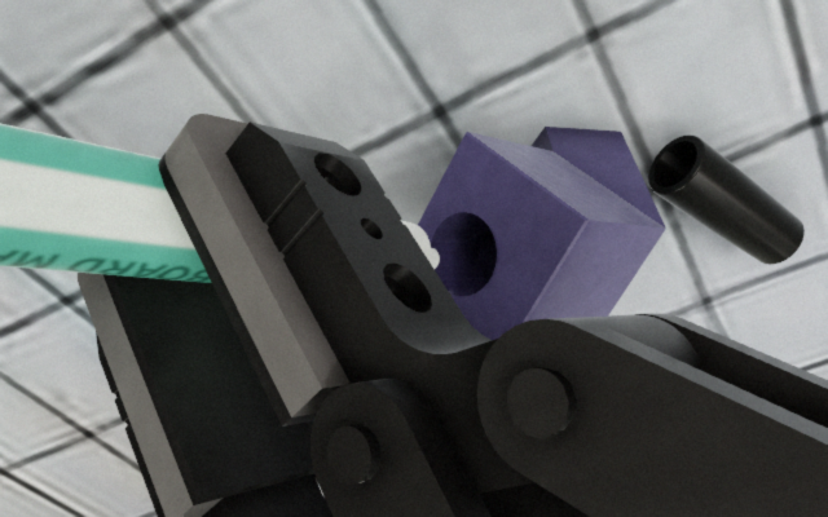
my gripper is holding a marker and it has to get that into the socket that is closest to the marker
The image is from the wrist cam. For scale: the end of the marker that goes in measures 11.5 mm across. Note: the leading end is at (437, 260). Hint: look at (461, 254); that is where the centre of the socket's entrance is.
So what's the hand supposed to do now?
Tilt the marker's rear end 4° toward the bottom of the picture, pivoting on its leading end. Move the marker 0.004 m away from the viewer. Then push it straight in.
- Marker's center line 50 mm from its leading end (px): (198, 224)
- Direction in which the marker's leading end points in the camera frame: [0.63, 0.09, 0.77]
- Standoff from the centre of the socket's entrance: 0.012 m
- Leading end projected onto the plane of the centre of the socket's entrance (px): (476, 261)
